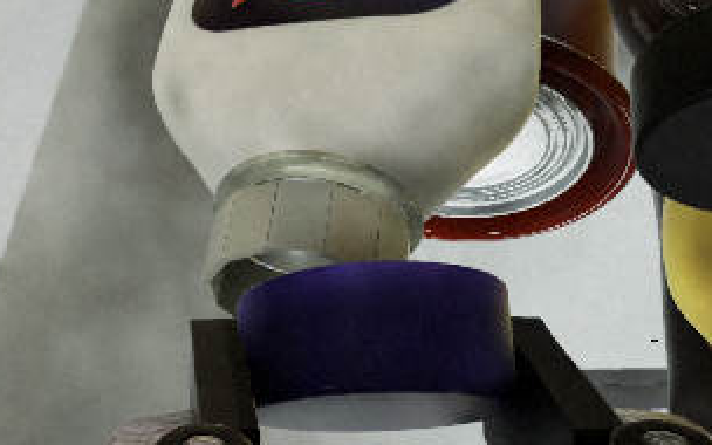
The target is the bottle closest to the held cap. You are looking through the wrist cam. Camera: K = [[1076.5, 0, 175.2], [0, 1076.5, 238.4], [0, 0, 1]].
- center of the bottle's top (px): [301, 301]
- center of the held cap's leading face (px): [367, 297]
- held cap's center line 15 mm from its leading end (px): [374, 396]
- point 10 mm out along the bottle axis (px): [294, 351]
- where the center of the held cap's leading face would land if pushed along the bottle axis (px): [375, 232]
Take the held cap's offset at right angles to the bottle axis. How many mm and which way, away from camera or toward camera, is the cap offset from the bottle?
27 mm toward the camera.
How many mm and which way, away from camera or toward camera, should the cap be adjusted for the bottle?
27 mm away from the camera.
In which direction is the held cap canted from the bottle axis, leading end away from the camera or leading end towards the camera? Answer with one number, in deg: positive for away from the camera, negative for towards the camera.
-13
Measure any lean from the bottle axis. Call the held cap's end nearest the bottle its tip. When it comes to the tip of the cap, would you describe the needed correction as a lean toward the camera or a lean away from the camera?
Away
